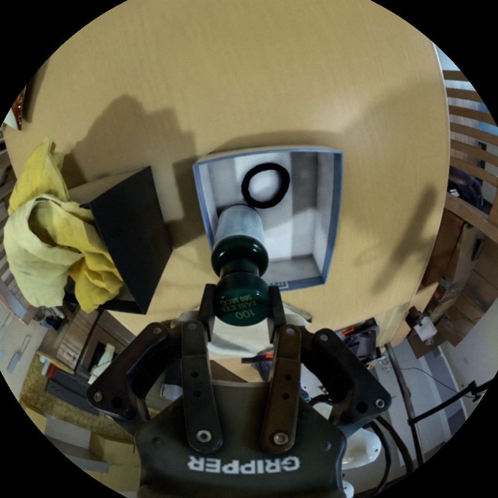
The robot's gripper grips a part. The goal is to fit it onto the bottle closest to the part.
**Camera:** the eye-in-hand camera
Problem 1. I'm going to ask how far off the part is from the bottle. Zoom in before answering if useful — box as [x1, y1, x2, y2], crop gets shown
[200, 230, 300, 330]
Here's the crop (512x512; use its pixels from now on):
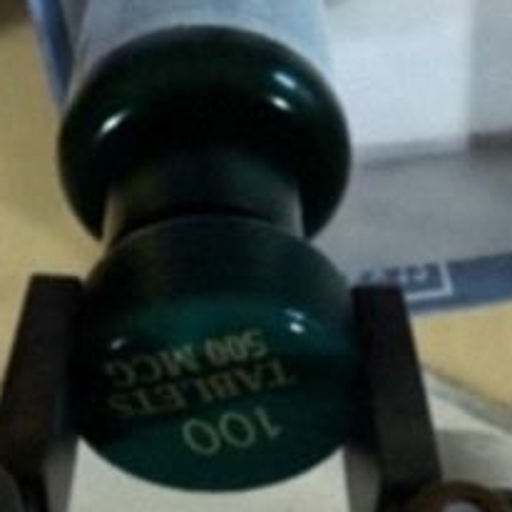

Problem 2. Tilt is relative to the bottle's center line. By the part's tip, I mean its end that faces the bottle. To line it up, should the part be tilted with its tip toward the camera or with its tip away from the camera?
Tilt it 4° with its tip toward the camera.

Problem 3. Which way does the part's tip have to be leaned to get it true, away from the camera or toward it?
Toward

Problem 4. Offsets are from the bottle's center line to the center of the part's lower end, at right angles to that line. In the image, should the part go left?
Yes

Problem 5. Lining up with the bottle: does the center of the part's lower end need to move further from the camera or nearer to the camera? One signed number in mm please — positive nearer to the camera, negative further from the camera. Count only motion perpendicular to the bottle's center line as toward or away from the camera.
-0.4

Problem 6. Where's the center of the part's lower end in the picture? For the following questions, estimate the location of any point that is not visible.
[214, 319]

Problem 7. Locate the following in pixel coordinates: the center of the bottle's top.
[203, 280]

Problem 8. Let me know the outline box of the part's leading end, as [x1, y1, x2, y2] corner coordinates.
[77, 212, 352, 406]

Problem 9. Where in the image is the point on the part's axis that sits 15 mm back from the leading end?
[214, 398]

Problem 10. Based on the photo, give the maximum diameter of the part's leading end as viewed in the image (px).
275 px

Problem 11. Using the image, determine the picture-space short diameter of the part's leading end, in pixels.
194 px

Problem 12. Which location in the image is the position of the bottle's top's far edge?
[203, 346]

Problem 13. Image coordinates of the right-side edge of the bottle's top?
[307, 279]

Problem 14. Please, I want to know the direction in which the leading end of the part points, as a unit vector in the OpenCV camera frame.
[-0.03, -0.53, 0.85]

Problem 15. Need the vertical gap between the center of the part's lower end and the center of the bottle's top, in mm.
8.2 mm

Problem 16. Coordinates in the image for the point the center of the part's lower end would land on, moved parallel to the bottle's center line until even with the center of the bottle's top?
[214, 278]

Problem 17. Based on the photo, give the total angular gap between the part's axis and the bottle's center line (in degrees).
4°
